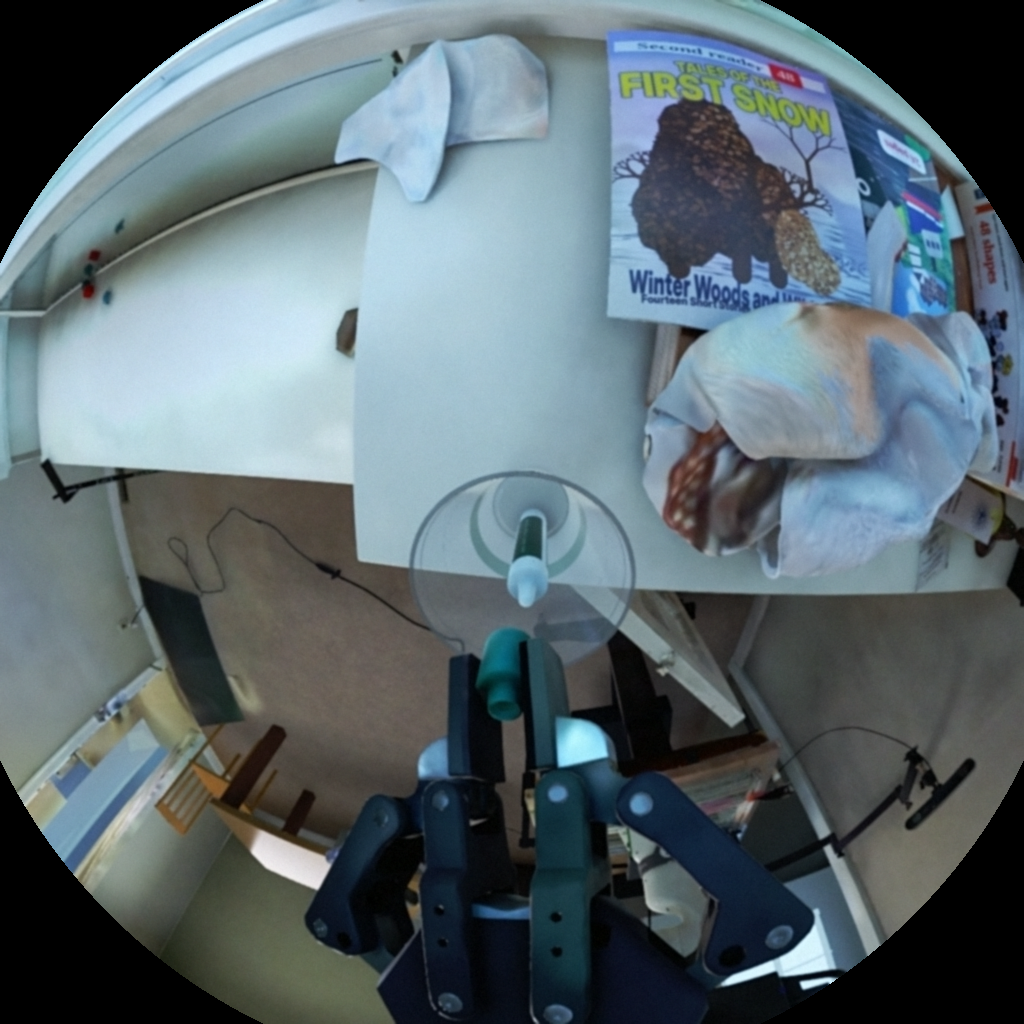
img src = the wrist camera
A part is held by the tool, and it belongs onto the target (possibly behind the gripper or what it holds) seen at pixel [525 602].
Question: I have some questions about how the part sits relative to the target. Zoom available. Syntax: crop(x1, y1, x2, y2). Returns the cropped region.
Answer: crop(420, 550, 600, 730)
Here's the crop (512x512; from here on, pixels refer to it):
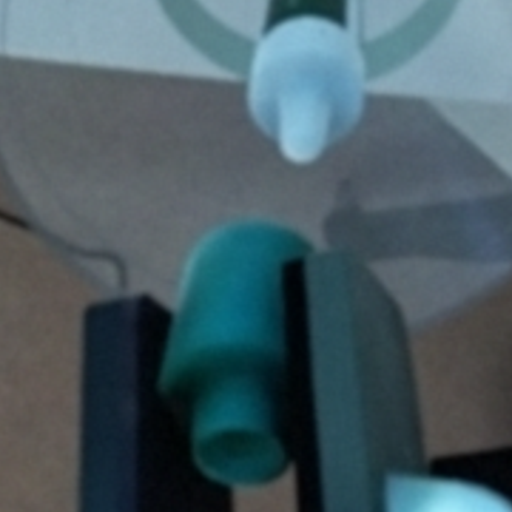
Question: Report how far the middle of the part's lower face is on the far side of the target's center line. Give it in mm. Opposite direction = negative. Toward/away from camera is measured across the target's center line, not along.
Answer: -1.5
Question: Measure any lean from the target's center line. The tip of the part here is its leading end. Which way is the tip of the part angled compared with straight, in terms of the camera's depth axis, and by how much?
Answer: Toward the camera, 4°
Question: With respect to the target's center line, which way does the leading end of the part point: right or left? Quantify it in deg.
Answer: left, 1°
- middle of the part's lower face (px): (259, 278)
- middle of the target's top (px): (301, 149)
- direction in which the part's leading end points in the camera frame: [0.06, -0.37, 0.93]
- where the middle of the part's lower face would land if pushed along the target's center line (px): (278, 138)
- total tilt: 4°
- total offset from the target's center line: 3.7 mm
